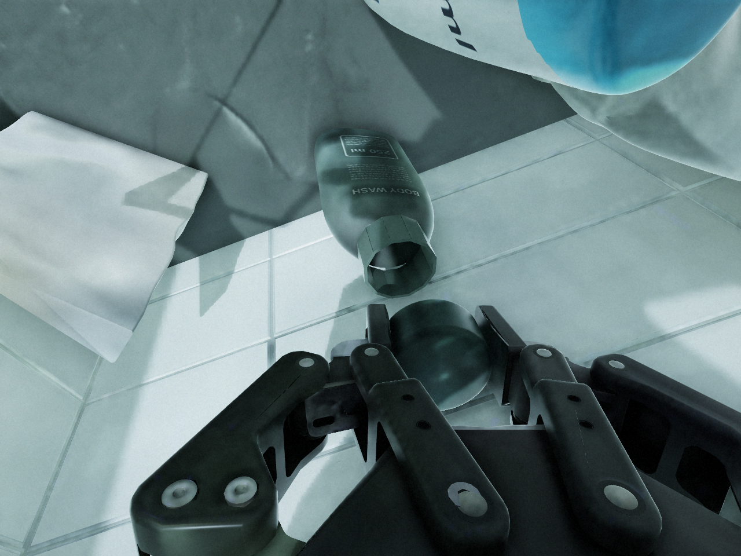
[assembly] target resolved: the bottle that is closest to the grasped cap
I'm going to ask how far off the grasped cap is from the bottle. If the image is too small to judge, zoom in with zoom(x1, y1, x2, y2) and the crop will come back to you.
zoom(300, 190, 560, 450)
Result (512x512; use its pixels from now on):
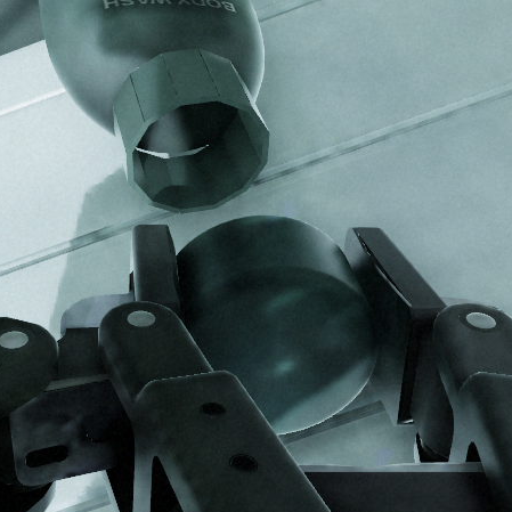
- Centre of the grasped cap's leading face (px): (256, 289)
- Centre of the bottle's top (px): (198, 157)
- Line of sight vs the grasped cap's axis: 34°
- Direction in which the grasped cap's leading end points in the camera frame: [-0.04, -0.41, 0.91]
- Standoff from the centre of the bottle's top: 31.7 mm
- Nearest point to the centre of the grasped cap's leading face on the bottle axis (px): (237, 257)
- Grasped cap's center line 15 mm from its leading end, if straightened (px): (279, 347)
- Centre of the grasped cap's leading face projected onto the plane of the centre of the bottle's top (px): (215, 189)
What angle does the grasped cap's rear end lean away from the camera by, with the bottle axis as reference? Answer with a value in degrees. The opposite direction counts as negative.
-17
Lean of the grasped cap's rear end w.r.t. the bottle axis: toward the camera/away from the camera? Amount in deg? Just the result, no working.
17° toward
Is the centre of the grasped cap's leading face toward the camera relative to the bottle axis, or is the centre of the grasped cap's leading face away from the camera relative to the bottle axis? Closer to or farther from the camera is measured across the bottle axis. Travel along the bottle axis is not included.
Away
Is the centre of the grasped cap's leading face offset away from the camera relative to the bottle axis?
Yes
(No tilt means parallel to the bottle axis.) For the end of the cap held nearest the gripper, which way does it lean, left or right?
left
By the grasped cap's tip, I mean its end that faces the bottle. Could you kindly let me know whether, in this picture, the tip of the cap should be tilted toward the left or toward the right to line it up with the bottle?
The tip should be tilted toward the left.
